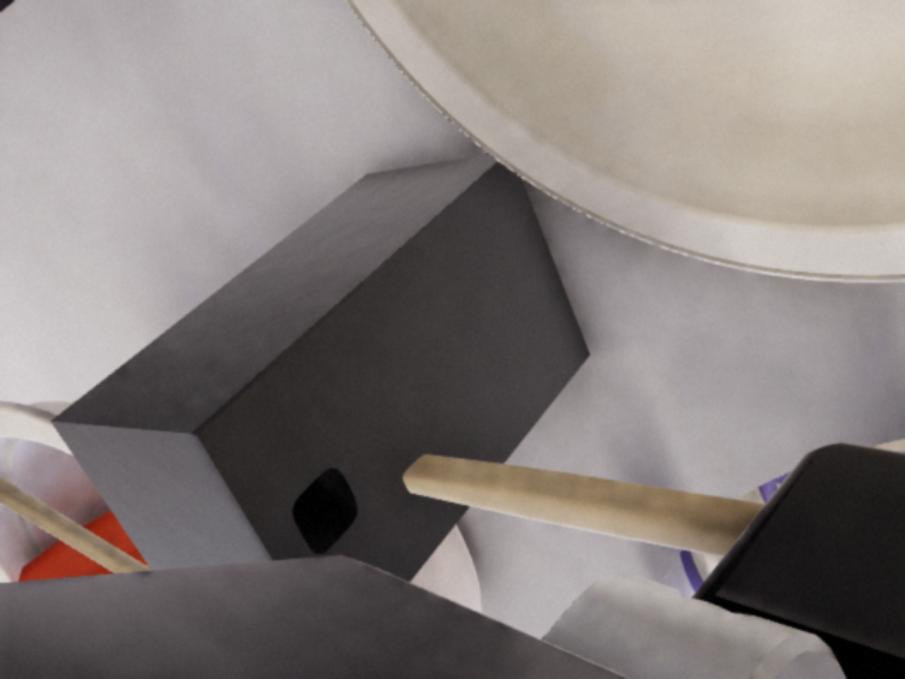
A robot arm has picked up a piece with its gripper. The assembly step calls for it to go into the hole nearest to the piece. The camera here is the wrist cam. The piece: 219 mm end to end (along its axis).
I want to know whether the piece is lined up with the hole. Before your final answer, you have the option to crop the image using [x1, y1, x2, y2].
[240, 339, 580, 679]
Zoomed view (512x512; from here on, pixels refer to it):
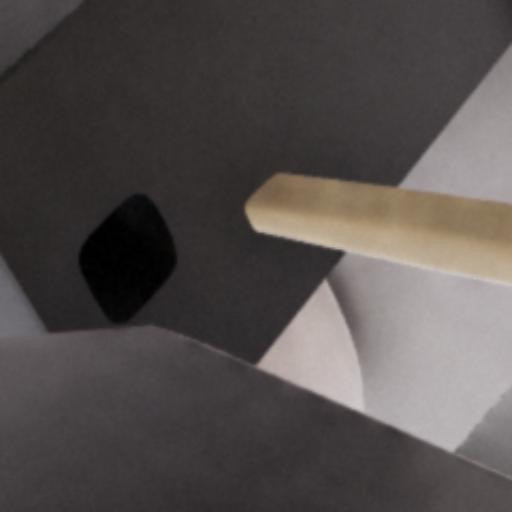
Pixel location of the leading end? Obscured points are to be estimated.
(266, 201)
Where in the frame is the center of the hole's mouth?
(129, 258)
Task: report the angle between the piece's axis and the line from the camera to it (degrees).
41.7 deg
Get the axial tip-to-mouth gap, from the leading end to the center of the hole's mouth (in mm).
16.3 mm
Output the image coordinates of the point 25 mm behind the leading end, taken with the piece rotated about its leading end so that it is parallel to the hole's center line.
(507, 226)
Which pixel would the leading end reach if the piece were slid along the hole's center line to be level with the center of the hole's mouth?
(137, 187)
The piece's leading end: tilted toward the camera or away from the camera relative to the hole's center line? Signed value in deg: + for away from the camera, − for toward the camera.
+5.7
